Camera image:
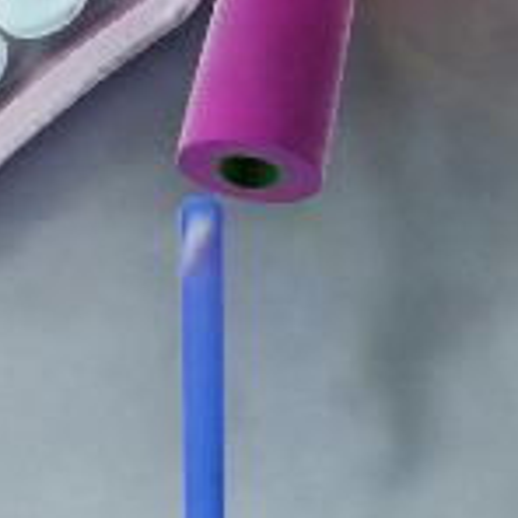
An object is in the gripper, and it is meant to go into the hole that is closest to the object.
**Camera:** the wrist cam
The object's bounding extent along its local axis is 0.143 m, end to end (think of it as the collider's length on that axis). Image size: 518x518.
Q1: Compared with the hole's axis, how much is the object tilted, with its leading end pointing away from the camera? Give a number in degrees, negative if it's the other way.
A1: -8

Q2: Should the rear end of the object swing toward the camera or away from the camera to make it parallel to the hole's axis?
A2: toward

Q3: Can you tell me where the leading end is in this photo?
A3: [201, 197]

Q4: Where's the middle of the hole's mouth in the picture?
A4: [248, 173]

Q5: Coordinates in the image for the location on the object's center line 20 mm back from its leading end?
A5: [202, 338]

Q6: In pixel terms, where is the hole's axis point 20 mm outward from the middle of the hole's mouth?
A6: [223, 300]

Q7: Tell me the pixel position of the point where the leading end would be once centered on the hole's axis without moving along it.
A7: [240, 213]

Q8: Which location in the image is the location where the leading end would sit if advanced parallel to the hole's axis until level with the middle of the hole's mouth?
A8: [210, 156]

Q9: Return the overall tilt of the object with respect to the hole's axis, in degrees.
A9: 14
